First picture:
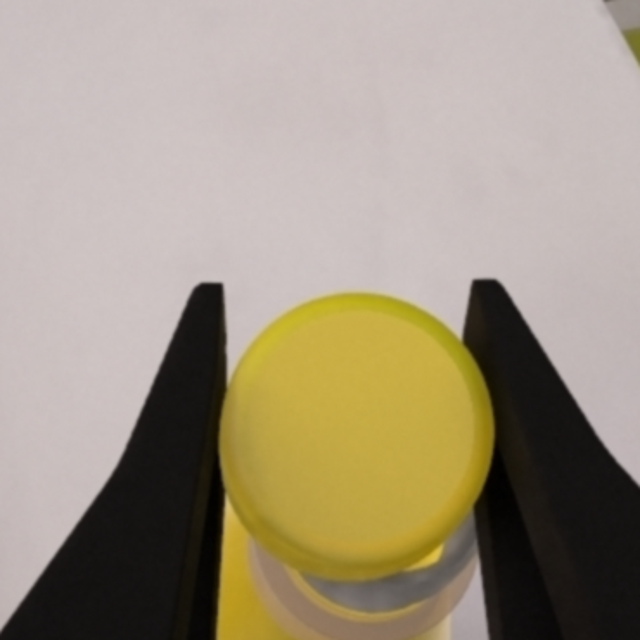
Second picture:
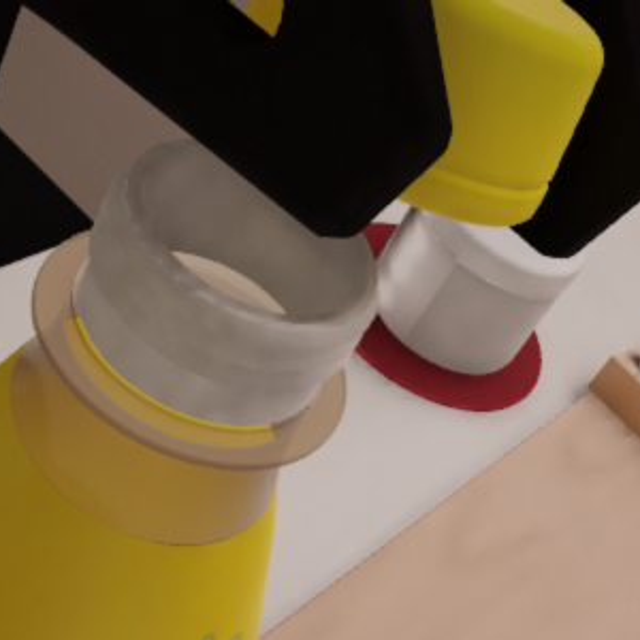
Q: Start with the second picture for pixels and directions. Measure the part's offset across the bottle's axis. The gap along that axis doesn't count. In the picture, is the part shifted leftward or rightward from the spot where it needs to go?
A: It's shifted rightward.

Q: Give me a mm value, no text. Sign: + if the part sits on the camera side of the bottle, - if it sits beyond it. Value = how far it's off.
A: -5.9

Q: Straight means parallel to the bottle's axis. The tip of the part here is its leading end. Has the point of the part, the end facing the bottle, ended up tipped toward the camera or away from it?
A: Toward the camera

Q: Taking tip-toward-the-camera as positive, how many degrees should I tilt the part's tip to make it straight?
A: -15 degrees

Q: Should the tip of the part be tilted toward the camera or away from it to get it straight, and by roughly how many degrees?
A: Away from the camera, 15°
